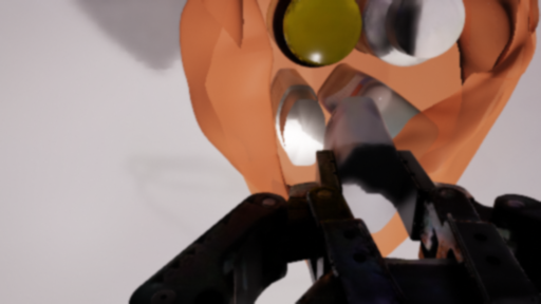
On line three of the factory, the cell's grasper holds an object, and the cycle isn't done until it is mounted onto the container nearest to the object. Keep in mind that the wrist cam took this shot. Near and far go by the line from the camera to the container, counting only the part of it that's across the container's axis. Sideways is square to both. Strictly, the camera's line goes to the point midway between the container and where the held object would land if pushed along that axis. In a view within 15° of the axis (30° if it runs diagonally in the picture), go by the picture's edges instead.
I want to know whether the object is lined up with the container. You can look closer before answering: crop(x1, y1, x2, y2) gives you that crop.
crop(200, 40, 420, 260)
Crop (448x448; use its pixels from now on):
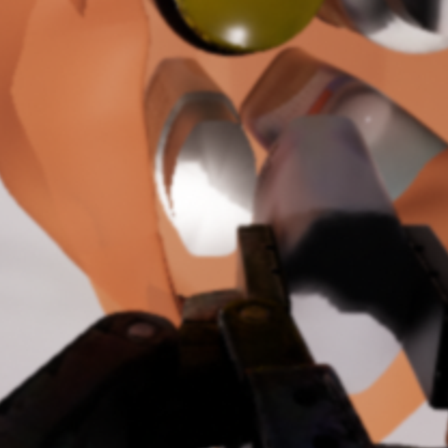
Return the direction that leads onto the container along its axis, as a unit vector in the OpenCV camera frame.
[-0.06, -0.35, 0.93]
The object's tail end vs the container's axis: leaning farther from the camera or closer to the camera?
farther
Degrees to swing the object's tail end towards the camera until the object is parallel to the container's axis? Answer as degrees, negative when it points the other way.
5
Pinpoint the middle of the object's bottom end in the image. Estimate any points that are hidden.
(312, 202)
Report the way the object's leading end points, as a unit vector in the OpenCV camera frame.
[0.04, -0.51, 0.86]
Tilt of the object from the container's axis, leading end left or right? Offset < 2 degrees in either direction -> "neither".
right
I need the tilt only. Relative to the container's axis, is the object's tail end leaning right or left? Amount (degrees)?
10 degrees left
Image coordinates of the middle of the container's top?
(215, 190)
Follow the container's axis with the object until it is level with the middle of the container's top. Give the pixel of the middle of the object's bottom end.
(284, 167)
